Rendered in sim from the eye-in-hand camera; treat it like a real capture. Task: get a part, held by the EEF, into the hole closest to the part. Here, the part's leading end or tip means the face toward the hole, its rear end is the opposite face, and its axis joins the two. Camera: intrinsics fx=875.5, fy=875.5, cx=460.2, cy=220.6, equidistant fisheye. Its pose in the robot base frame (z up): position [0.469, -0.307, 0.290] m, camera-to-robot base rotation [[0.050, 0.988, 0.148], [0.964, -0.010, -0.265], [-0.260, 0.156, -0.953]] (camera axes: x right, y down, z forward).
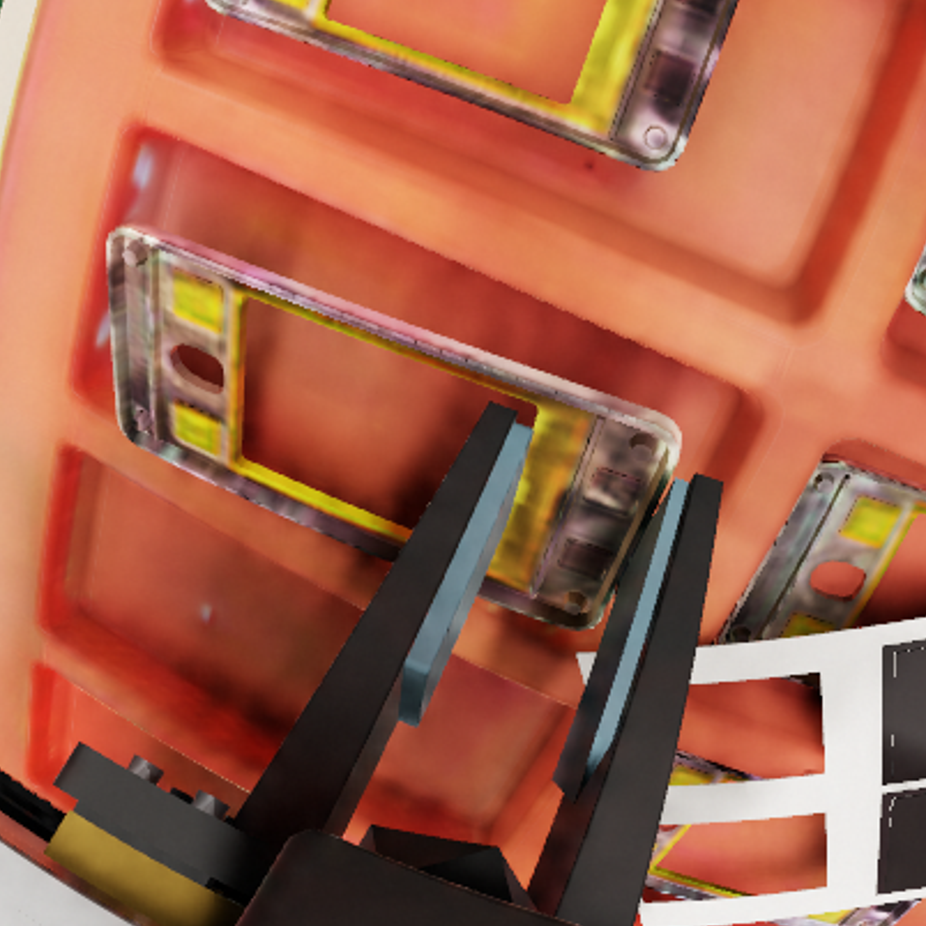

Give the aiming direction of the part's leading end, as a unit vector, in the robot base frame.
[-0.26, 0.10, -0.96]

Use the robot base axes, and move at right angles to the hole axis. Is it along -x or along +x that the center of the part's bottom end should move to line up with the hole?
+x

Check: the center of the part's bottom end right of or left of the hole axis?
Right

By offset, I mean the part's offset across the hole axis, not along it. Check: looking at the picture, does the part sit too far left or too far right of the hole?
Too far right

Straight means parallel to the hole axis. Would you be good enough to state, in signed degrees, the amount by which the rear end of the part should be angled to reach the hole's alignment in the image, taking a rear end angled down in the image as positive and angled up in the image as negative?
-15°

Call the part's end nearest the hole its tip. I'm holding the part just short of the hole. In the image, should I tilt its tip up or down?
Down

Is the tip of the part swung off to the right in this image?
Yes.

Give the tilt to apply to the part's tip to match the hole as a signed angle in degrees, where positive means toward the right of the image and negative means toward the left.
-5°

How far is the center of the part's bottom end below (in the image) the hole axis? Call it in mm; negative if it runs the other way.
-3.0

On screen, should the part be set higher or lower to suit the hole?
lower

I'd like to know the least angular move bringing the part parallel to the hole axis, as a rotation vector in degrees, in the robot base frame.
[-6, -15, 0]

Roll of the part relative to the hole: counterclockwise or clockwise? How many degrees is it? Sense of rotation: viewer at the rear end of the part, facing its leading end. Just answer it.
Counterclockwise, 5°

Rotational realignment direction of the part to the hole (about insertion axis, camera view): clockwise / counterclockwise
clockwise

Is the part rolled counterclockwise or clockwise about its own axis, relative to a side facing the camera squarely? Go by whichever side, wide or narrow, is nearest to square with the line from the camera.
Counterclockwise

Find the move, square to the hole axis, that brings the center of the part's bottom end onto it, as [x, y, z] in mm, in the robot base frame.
[2.8, -3.8, 0.0]

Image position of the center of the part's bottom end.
[361, 427]

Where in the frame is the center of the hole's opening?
[373, 409]

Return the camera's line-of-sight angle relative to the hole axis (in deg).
30°

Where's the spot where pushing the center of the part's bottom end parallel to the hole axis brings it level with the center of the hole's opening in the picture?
[392, 396]

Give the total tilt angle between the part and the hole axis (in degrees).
16°
